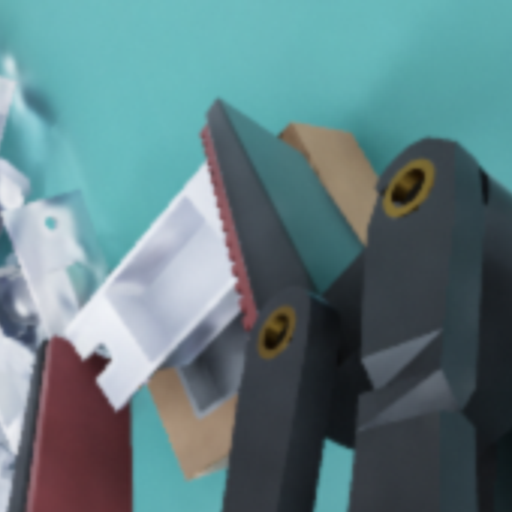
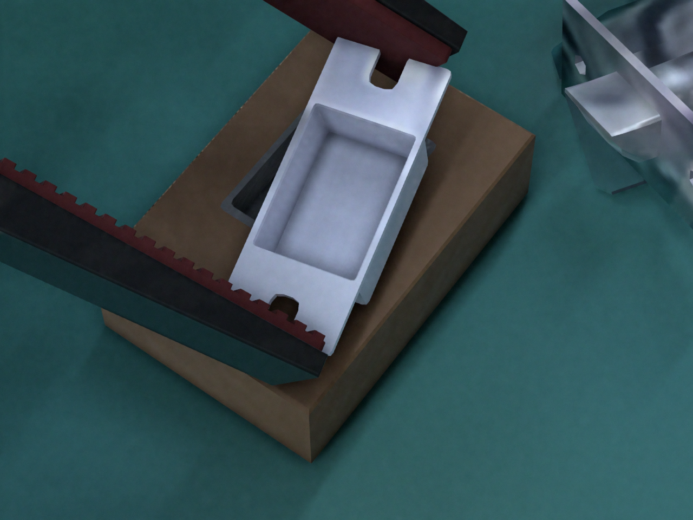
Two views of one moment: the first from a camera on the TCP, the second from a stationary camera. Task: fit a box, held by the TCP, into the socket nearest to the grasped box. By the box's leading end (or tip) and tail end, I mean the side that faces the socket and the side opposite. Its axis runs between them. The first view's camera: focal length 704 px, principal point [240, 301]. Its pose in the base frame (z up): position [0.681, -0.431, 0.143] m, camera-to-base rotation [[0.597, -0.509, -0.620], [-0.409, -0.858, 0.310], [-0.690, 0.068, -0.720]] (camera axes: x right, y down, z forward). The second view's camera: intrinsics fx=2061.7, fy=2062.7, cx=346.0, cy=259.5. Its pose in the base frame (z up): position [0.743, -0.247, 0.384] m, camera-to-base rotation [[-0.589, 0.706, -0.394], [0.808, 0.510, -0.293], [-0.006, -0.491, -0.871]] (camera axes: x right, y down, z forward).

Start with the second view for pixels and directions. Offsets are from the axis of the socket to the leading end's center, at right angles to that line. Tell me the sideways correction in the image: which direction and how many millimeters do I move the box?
Left, 3 mm
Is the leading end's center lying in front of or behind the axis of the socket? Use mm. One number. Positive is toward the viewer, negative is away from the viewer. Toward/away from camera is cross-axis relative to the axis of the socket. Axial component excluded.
13
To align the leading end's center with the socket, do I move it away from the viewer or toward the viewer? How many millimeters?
13 mm away
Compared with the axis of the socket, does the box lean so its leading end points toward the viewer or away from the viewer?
away
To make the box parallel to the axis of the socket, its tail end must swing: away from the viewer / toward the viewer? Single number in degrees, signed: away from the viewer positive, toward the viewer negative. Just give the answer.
11
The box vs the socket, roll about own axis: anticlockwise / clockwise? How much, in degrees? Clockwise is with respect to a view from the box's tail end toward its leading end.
12° anticlockwise
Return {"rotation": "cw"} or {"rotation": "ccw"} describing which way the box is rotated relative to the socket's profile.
{"rotation": "ccw"}
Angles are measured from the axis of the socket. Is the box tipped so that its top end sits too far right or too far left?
left
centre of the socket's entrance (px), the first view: [220, 337]
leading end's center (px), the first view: [205, 284]
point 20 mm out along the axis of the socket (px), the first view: [156, 347]
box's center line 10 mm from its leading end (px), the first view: [180, 281]
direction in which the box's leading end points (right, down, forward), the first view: [0.51, 0.04, 0.86]
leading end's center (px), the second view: [347, 215]
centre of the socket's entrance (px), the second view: [329, 175]
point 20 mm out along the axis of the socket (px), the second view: [327, 122]
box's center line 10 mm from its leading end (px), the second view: [338, 198]
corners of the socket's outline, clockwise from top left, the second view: [330, 88], [427, 147], [328, 266], [229, 203]
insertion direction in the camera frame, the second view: [0.01, 0.49, 0.87]
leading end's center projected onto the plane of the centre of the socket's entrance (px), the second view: [347, 229]
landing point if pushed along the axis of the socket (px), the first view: [222, 283]
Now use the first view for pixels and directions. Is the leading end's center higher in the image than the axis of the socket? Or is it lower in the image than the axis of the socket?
higher
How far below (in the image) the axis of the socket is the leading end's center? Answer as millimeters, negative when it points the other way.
-13
